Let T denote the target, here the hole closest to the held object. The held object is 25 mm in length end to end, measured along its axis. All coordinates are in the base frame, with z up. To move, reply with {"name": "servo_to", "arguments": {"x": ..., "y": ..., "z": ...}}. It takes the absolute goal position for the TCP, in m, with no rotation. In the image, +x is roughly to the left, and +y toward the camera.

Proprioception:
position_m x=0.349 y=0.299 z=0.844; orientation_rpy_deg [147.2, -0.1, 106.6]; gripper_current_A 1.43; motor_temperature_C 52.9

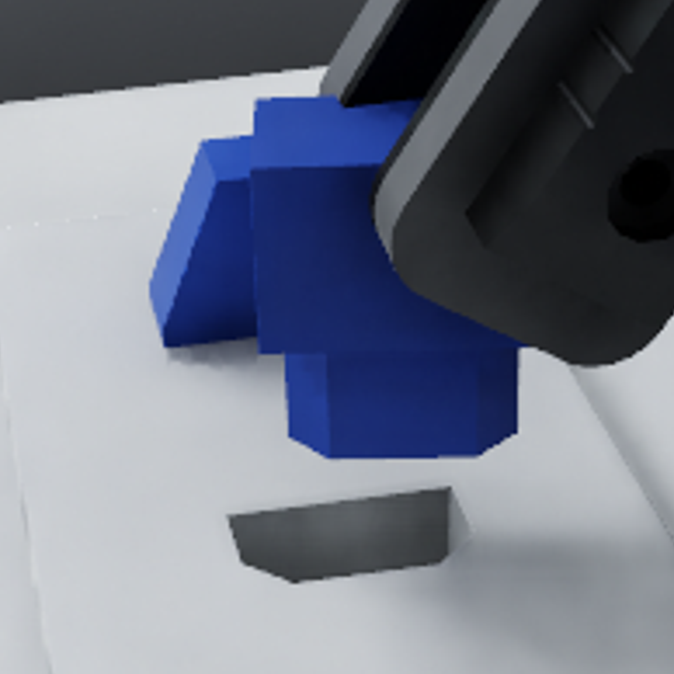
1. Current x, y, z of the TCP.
x=0.349 y=0.299 z=0.844

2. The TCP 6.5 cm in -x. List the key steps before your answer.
Now at x=0.349 y=0.299 z=0.844
Move by x=-0.065 y=0.000 z=0.000
x: 0.349 - 0.065 = 0.284
y: 0.299 + 0.000 = 0.299
z: 0.844 + 0.000 = 0.844
Final answer: {"name": "servo_to", "arguments": {"x": 0.284, "y": 0.299, "z": 0.844}}

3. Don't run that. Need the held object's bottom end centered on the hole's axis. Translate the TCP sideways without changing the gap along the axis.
{"name": "servo_to", "arguments": {"x": 0.353, "y": 0.300, "z": 0.844}}
